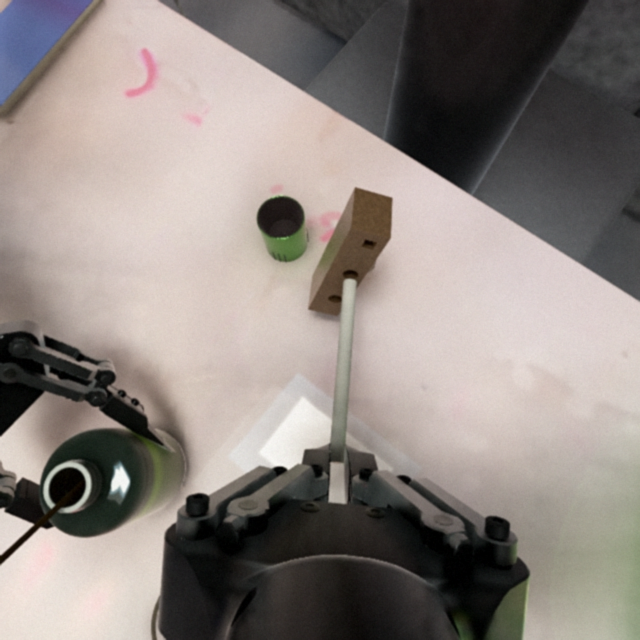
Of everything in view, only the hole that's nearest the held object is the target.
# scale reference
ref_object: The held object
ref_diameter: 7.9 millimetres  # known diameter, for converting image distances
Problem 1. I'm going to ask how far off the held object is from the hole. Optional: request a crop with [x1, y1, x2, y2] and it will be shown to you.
[300, 240, 400, 340]
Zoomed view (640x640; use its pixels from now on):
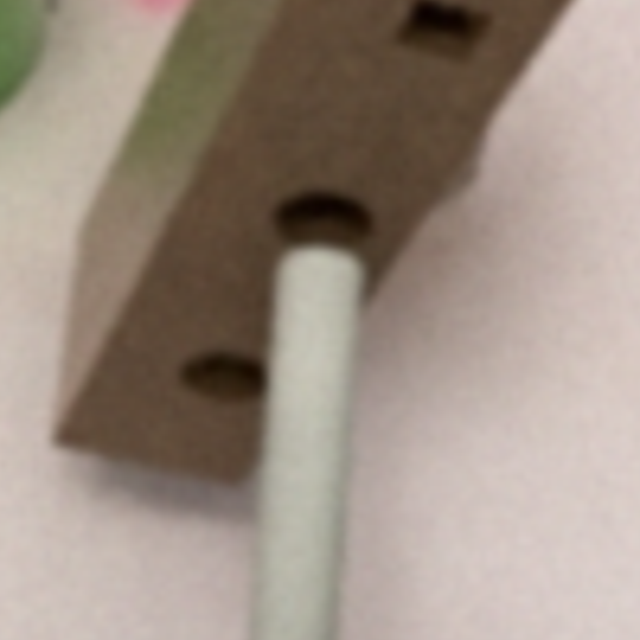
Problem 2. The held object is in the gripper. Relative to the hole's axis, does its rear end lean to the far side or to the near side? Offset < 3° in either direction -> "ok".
Far side
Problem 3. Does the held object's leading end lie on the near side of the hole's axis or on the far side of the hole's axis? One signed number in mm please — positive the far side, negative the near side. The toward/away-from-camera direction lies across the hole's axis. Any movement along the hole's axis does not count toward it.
-2.9
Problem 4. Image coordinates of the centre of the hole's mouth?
[323, 222]
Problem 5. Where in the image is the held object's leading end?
[321, 266]
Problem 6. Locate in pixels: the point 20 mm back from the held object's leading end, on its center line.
[306, 460]
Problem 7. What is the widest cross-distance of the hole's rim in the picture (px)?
102
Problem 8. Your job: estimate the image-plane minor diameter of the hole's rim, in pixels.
57
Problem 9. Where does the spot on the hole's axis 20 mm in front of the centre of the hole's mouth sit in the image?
[307, 402]
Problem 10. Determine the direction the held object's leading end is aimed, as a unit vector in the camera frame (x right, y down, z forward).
[0.09, -0.92, 0.39]
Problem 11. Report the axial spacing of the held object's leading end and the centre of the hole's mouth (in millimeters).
6.9
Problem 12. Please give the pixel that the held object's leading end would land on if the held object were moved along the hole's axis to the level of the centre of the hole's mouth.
[326, 205]
